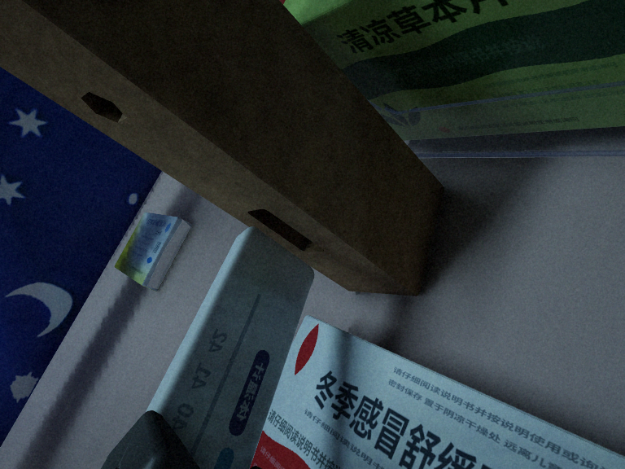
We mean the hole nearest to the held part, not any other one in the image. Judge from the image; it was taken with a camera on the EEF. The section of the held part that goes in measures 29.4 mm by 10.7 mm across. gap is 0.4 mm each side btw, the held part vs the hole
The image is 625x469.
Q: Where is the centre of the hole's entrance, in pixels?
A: (285,232)
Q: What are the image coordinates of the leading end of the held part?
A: (278,251)
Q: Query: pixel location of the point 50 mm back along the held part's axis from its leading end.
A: (219,391)
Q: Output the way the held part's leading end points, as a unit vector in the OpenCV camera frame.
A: [0.27, -0.73, 0.62]
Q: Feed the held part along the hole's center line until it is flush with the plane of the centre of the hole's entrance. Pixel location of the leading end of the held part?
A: (284,235)
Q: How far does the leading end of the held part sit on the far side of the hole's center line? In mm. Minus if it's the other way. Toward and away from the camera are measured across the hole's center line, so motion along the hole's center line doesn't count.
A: 4
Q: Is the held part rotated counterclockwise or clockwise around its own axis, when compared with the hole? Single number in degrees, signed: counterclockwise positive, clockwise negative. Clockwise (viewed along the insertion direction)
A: 12
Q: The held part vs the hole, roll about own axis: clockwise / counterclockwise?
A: Counterclockwise
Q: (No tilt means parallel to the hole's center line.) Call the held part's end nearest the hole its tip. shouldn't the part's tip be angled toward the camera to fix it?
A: yes
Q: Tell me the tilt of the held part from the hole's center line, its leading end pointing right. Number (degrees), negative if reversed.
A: 2
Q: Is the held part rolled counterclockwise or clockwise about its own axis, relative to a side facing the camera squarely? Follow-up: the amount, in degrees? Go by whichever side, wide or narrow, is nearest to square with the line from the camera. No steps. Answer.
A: Clockwise, 24 degrees
